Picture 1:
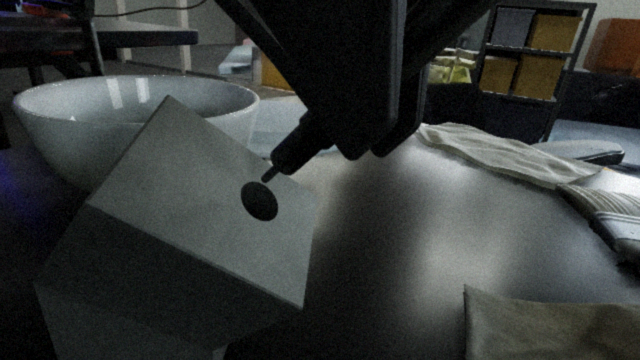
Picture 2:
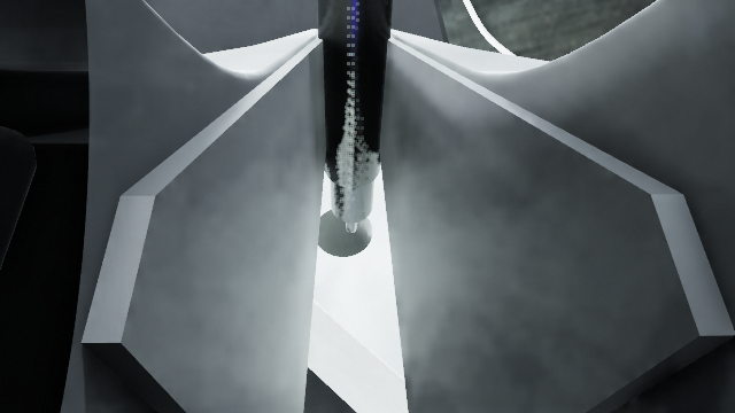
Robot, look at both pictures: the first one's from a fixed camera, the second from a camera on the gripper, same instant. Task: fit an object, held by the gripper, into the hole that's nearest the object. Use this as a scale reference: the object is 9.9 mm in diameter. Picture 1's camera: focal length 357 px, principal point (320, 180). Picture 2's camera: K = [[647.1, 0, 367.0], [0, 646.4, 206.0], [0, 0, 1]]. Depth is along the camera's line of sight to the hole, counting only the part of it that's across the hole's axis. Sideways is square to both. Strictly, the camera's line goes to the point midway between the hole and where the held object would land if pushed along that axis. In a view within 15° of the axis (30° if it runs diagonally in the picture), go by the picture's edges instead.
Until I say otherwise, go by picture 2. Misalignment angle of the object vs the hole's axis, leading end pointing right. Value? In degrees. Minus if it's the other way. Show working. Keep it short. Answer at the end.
Leading end at (351, 229)
50 mm back along its center line: (355, 43)
If it were straight, that would be at (349, 36)
The difference has a component of 5.6 px right
At about 7.3 px/mm, that's 5.6 / 7.3 = 0.8 mm
Its rear end leans asin(0.8 / 50) = 1° that way, so its leading end points left
Answer: -1

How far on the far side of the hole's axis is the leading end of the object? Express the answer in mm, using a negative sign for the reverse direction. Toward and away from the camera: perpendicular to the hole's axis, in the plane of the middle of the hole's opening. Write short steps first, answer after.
Picture 2: leading end at (351, 229), hole at (343, 231)
Picture 1: leading end at (262, 180), hole at (260, 201)
Let g be the gap along the axis, d the offset away from picture 2's camera, and s the offset to the right in picture 2
s ≈ 1.7 mm
In picture 2 it looks 0.3 mm out along the axis: 0.53 g + 0.85 d - 0.01 s = 0.3
In picture 1 it looks 3.9 mm out along the axis: 0.72 g - 0.24 d - 0.65 s = 3.9
Solving: g = 5.9 mm, d = -3.3 mm
Answer: -3.3

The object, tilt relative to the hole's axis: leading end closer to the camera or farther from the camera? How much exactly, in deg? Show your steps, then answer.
Leading end at (351, 229)
50 mm back along its center line: (355, 43)
If it were straight, that would be at (349, 36)
The difference has a component of 7.0 px closer to the camera
At about 4.98 px/mm, that's 7.0 / 4.98 = 1.4 mm
Its rear end leans asin(1.4 / 50) = 2° that way, so its leading end points farther from the camera
Answer: 2° farther

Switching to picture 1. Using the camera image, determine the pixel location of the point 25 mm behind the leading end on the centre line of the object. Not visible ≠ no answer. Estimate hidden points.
(323, 124)

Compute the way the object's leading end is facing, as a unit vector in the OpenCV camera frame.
[-0.64, 0.52, 0.57]

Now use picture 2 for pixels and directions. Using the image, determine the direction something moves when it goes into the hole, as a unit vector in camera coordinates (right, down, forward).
[-0.02, 0.56, 0.83]

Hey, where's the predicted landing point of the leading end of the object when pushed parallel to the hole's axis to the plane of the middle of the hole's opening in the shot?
(351, 244)

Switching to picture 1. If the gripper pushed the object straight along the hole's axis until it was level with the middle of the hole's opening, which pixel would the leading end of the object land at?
(250, 191)

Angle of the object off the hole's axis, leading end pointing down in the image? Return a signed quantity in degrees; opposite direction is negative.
+2
